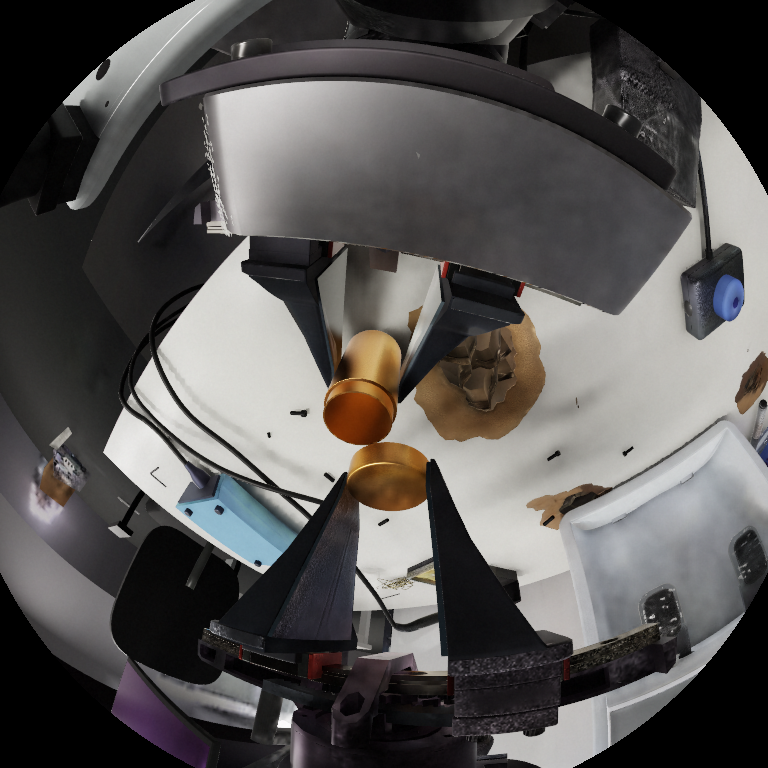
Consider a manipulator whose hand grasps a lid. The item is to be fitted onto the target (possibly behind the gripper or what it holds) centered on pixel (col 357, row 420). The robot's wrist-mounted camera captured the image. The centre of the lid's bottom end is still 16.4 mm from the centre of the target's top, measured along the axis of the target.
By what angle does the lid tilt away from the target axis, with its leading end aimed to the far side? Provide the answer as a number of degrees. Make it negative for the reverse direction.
-1

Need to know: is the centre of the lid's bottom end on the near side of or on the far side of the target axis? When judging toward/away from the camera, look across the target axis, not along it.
Far side

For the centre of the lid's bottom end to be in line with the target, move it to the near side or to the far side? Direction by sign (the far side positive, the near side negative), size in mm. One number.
-10

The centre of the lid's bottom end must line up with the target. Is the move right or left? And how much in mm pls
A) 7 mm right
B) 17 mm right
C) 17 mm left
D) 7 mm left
C

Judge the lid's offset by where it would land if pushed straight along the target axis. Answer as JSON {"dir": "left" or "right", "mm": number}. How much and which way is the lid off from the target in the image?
{"dir": "right", "mm": 17}

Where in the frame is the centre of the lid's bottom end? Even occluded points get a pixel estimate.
(390, 470)

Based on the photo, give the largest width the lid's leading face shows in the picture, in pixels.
81 px

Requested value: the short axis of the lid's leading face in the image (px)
51 px

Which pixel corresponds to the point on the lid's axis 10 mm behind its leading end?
(388, 489)

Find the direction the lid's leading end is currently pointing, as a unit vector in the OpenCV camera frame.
[0.09, -0.55, 0.83]

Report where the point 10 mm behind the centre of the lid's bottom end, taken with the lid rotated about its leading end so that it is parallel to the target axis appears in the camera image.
(388, 489)

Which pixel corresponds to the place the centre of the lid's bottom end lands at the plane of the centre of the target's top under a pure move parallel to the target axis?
(392, 442)

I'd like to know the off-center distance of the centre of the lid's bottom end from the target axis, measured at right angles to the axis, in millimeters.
20 mm
